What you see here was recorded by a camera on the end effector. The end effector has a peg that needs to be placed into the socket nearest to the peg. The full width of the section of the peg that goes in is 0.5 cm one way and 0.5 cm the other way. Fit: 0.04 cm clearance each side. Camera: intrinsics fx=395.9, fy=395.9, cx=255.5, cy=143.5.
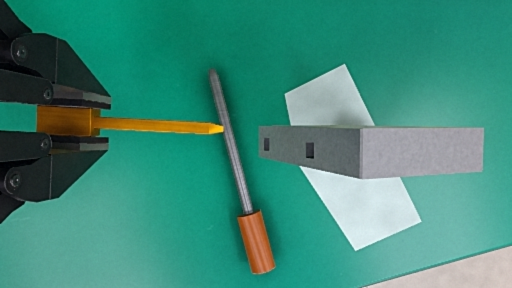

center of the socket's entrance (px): (266, 144)
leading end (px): (223, 128)
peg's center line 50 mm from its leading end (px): (105, 122)
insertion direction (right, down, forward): [0.92, -0.02, 0.38]
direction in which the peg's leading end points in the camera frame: [1.00, 0.05, 0.06]
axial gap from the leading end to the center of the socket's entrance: 18.1 mm
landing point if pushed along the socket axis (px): (262, 128)
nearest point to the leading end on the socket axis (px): (227, 145)
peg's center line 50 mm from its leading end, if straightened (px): (99, 129)
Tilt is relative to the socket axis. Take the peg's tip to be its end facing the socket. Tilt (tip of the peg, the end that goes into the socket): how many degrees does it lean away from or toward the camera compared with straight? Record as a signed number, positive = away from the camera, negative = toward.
-19°
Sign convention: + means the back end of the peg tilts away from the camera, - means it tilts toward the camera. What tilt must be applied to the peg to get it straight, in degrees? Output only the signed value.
-19
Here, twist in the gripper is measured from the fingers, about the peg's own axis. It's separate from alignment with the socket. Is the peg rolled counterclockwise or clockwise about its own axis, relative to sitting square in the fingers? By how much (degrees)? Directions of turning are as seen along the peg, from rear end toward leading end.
Can't tell exactly from this view: somewhere between 15° clockwise and 26° counterclockwise. A closer look or another angle would help.
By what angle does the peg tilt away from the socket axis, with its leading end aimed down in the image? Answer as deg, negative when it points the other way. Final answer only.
4
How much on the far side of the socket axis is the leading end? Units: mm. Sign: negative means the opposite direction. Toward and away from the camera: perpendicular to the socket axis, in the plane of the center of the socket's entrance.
4.9
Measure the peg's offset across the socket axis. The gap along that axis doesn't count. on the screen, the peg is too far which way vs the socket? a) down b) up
b
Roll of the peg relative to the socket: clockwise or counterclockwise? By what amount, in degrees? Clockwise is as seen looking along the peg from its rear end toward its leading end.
Can't tell exactly from this view: probably between 23° clockwise and 18° counterclockwise. A closer look or another angle would help.
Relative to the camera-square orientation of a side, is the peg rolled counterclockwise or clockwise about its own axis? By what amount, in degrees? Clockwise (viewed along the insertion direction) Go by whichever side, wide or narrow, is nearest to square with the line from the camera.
Can't tell exactly from this view: probably between 36° clockwise and 5° counterclockwise. I'd look again from closer, or from another side.
